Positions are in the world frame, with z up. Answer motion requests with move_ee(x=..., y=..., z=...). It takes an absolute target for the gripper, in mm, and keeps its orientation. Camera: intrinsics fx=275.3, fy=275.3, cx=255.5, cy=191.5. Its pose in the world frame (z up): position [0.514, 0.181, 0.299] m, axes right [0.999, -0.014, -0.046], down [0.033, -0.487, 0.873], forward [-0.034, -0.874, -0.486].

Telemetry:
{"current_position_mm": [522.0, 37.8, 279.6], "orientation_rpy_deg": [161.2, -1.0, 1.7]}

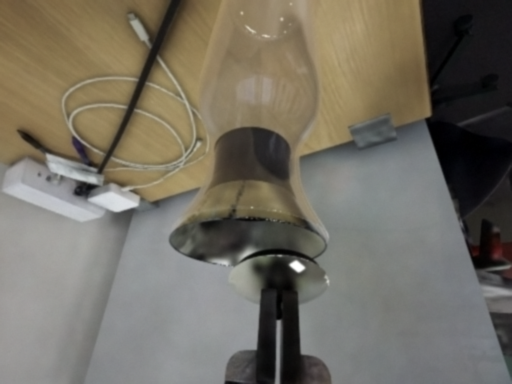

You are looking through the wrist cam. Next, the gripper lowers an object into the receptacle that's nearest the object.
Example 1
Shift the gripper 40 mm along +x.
move_ee(x=562.0, y=37.8, z=279.6)
